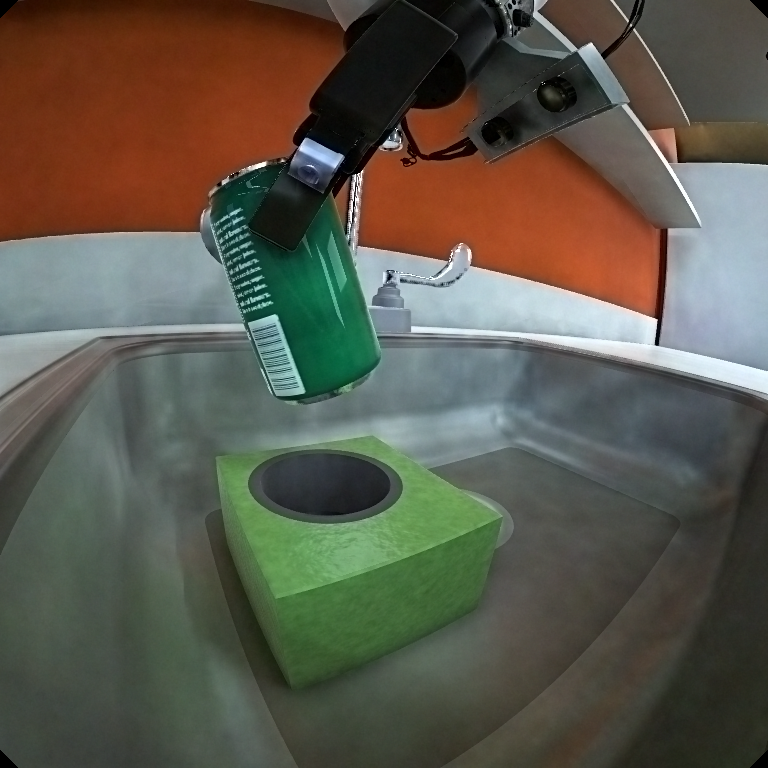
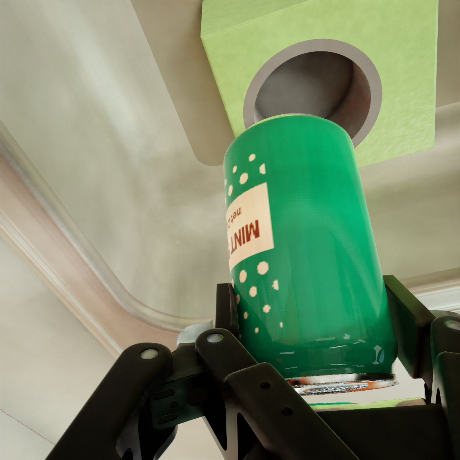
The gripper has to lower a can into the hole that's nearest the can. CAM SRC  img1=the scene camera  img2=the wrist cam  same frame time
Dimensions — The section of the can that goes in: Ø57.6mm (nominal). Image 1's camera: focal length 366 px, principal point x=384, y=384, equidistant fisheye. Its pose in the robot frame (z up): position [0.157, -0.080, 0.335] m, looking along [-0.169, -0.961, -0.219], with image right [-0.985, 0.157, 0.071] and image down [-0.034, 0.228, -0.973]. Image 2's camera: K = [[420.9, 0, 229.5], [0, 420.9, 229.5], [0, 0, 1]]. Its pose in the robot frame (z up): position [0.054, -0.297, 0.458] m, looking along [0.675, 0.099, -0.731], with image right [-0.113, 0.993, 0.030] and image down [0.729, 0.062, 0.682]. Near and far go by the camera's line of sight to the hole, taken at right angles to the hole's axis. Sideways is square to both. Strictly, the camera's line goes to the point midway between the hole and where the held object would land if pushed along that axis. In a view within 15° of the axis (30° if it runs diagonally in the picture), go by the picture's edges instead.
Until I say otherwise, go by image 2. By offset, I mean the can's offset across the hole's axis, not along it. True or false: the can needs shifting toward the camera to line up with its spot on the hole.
False
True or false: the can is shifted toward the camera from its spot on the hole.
True
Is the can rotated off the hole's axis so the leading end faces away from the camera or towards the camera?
towards
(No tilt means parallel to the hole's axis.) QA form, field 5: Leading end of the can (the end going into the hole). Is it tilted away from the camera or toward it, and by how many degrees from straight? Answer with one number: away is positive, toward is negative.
-21°
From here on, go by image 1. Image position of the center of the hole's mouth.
x=325, y=479
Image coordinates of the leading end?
x=329, y=382
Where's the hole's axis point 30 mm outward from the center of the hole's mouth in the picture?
x=326, y=420
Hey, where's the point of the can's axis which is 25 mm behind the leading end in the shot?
x=312, y=335
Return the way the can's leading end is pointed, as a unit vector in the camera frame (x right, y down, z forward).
[0.28, 0.90, 0.34]
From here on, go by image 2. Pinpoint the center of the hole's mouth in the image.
x=311, y=110
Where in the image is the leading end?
x=285, y=148
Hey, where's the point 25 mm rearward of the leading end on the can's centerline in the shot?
x=292, y=196
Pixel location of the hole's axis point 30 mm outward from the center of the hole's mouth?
x=322, y=139
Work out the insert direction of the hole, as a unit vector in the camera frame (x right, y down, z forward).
[-0.03, -0.68, 0.73]
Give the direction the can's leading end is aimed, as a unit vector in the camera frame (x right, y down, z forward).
[-0.06, -0.90, 0.42]
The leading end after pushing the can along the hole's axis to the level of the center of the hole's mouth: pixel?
x=275, y=104
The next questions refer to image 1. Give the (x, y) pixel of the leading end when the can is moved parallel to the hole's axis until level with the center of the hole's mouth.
x=327, y=461
